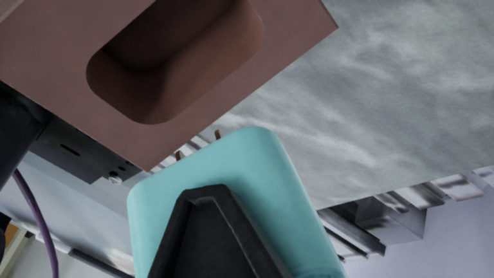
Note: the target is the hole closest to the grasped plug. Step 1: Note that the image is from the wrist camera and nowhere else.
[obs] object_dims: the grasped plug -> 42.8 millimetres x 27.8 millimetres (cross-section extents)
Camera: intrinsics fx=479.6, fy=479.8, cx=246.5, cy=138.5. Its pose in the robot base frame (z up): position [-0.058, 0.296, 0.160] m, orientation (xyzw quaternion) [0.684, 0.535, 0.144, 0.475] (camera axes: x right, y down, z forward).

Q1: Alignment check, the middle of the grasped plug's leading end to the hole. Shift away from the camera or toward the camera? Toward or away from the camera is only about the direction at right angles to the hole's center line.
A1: Toward
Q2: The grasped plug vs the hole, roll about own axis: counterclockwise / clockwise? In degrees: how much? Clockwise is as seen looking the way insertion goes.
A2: 11 degrees clockwise
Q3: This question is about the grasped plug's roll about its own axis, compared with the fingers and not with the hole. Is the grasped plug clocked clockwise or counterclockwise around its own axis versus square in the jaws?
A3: Clockwise
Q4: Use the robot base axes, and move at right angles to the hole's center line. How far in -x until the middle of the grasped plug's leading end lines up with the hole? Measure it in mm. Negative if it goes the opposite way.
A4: 27.8
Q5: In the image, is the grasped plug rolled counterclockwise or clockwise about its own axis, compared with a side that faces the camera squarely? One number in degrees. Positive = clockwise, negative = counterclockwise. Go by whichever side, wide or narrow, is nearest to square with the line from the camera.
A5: -16
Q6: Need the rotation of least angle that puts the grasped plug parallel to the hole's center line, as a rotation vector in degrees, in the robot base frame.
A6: [0, 0, 0]
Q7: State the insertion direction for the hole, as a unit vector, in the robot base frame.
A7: [0.00, -0.60, -0.80]
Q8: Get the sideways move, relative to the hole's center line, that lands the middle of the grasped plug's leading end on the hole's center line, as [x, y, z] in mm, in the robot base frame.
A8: [-27.8, 6.9, -5.1]
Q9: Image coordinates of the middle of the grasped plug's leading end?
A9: x=200, y=144
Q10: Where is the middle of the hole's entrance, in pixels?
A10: x=177, y=55
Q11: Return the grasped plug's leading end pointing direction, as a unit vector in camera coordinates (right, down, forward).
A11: [-0.27, -0.65, 0.71]
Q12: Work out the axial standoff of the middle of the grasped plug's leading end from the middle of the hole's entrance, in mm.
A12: 2.5
